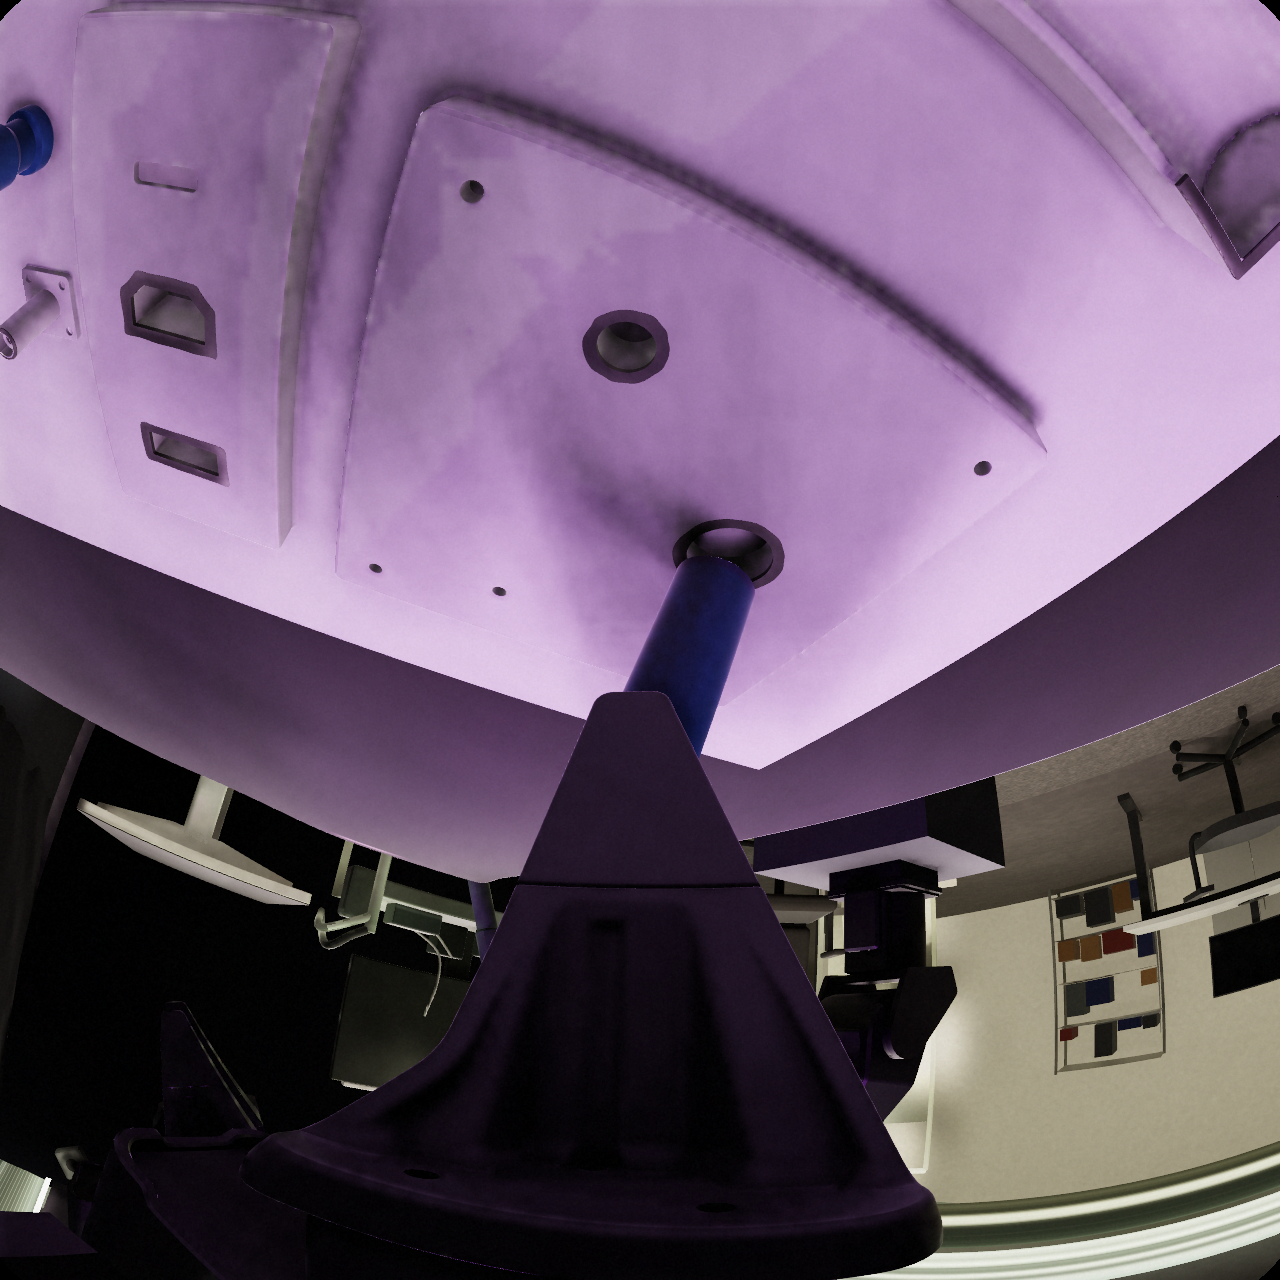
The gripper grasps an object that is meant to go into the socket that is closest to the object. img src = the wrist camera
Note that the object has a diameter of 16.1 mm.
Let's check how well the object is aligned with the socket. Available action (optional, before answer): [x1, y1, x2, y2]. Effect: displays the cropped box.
[550, 460, 820, 730]
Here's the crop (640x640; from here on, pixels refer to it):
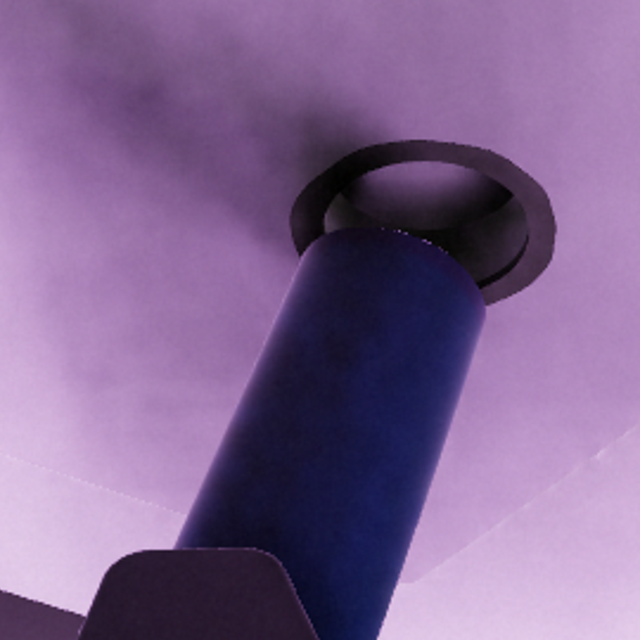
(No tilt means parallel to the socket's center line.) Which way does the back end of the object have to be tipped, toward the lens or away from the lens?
Away from the lens
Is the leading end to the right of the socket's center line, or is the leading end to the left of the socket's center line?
Left
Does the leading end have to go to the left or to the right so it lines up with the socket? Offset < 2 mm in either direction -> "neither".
Right
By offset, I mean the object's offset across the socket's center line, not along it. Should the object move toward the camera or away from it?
toward
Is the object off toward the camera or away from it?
away
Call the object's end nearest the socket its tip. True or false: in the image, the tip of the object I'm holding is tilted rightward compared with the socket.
True
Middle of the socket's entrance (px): (426, 233)
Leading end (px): (393, 291)
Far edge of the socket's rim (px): (424, 298)
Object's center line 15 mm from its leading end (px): (337, 434)
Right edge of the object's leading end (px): (487, 313)
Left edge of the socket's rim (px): (322, 230)
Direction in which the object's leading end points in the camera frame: [0.35, -0.78, 0.52]
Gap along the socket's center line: 0.43 cm
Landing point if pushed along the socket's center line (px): (394, 252)
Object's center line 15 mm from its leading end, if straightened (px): (387, 444)
